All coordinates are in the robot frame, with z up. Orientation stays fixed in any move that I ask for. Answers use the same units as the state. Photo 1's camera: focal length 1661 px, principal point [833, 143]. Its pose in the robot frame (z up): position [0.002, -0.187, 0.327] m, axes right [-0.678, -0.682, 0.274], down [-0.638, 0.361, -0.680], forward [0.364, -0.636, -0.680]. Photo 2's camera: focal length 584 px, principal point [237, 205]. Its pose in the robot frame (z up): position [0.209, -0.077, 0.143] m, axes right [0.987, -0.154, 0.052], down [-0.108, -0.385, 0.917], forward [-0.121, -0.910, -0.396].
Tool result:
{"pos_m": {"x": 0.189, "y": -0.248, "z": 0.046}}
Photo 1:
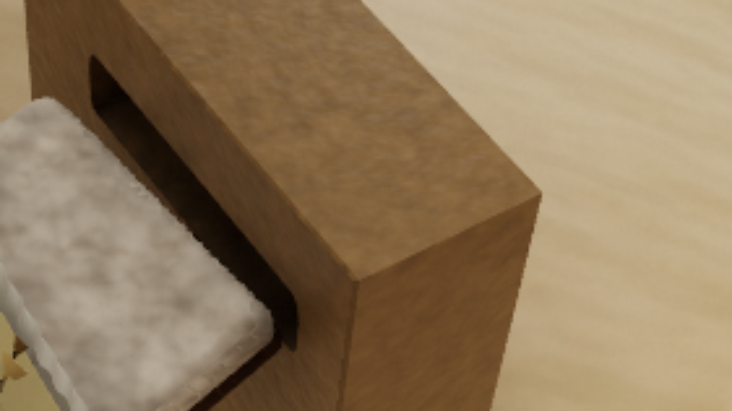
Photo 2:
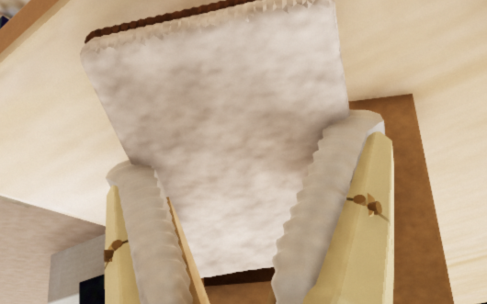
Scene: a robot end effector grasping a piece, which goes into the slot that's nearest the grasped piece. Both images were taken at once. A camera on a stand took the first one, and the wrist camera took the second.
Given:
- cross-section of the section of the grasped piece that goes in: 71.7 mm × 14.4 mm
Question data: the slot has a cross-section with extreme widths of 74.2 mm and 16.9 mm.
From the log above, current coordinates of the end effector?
{"x": 0.189, "y": -0.248, "z": 0.046}
